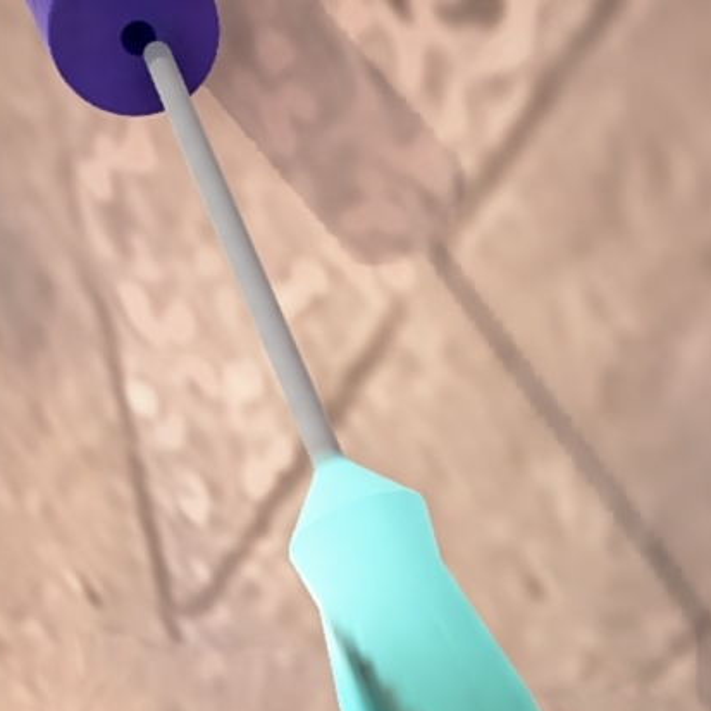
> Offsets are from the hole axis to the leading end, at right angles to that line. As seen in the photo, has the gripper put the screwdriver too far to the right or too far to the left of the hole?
It has put it too far to the right.
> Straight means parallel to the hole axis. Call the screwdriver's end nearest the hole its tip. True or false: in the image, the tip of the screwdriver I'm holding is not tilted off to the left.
True
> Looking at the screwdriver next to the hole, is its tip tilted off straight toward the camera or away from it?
Its tip is tilted off toward the camera.
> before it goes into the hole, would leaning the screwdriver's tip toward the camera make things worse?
yes
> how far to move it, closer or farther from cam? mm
closer, 2.1 mm
